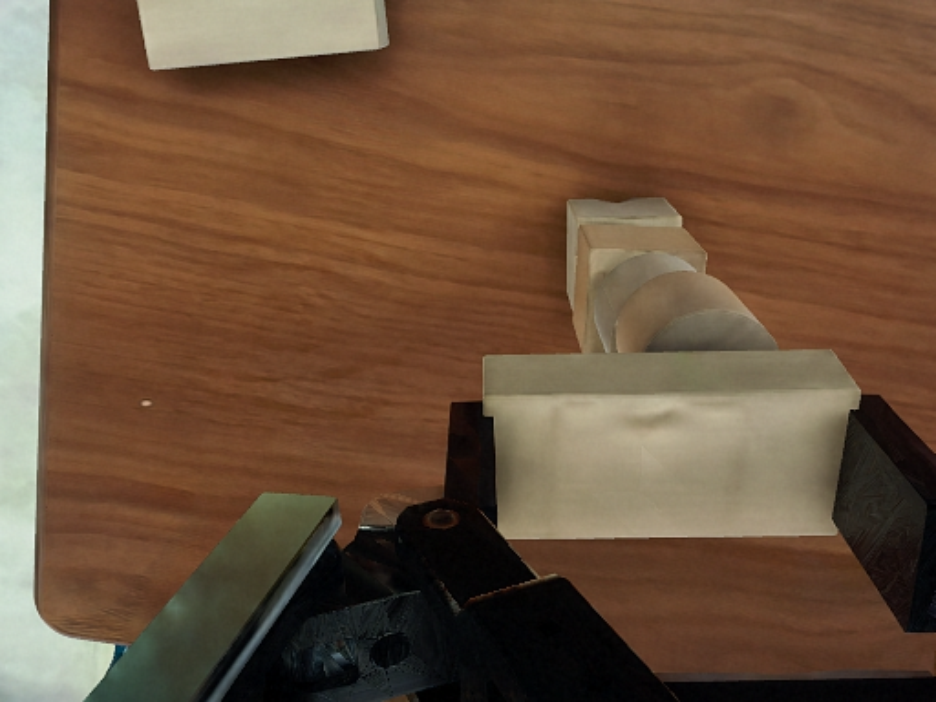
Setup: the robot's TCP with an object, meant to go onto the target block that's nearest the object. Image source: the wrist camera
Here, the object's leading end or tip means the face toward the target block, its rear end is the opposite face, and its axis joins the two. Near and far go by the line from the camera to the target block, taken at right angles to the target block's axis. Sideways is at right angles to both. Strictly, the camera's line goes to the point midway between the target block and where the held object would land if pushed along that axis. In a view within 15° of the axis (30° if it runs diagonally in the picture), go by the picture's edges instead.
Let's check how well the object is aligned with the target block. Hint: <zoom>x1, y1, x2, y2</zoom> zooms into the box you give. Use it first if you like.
<zoom>406, 140, 936, 670</zoom>
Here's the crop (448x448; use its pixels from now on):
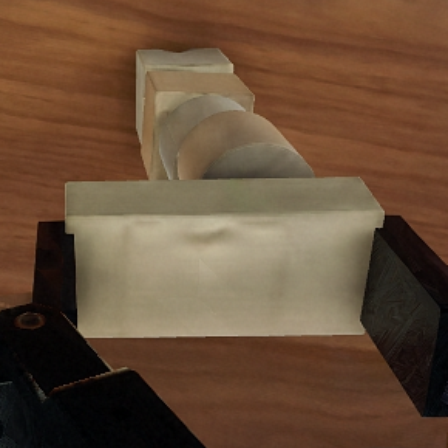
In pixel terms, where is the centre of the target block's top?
x=256, y=204
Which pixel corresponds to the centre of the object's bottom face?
x=208, y=238
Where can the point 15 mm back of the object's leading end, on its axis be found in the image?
x=220, y=277
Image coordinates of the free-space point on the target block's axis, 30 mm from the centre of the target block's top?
x=291, y=260
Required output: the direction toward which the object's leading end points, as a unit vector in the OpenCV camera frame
[0.02, -0.44, 0.90]
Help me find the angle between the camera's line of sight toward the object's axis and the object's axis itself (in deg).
31°
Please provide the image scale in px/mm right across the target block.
4.5
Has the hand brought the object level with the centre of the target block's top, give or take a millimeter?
No
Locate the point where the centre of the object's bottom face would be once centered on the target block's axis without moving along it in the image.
x=271, y=228
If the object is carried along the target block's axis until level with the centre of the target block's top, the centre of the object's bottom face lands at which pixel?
x=197, y=214
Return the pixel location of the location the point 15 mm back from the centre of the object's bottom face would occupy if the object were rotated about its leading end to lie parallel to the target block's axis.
x=221, y=269
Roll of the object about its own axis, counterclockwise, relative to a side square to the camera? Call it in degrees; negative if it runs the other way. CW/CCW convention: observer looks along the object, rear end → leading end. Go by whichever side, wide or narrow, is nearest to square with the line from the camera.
-18
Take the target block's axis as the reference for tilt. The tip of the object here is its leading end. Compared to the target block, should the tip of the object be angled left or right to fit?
Left.
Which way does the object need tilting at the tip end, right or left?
Left
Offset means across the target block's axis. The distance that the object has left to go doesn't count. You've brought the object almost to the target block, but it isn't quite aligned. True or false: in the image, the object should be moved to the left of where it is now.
False
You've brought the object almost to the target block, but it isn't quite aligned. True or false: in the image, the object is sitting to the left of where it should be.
True
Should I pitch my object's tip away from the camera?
Yes.
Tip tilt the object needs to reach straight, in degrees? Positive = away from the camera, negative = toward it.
+6°
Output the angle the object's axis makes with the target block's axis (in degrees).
7°
